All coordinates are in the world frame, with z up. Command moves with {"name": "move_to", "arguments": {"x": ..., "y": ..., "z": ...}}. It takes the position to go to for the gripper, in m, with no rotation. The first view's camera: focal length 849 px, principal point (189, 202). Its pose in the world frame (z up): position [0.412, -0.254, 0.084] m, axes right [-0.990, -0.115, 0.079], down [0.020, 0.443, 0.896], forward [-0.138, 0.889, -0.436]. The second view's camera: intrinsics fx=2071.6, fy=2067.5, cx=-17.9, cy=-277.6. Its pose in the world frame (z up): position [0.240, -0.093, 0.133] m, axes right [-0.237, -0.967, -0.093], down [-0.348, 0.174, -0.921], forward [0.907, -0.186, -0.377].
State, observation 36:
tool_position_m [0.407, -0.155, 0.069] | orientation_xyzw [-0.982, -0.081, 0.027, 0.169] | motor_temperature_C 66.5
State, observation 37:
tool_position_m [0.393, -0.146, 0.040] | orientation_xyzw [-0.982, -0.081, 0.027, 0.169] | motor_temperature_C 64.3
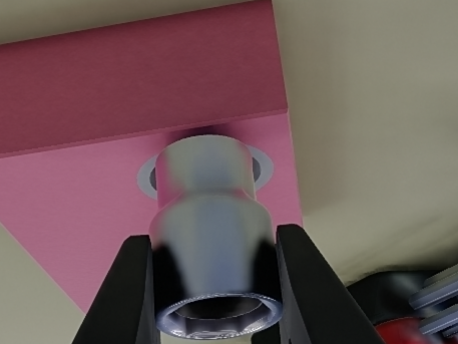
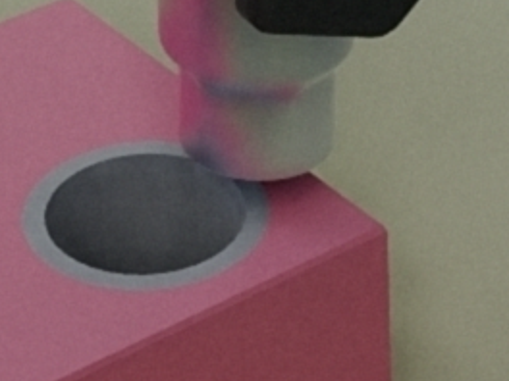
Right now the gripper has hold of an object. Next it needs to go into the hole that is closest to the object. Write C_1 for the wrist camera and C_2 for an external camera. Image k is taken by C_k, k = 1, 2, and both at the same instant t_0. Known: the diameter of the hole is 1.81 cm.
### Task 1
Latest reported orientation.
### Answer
[-0.982, -0.081, 0.027, 0.169]
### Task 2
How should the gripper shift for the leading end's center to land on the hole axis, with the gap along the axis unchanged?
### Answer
{"name": "move_to", "arguments": {"x": 0.391, "y": -0.134, "z": 0.040}}
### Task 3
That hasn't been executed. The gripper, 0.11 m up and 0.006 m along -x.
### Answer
{"name": "move_to", "arguments": {"x": 0.387, "y": -0.146, "z": 0.150}}
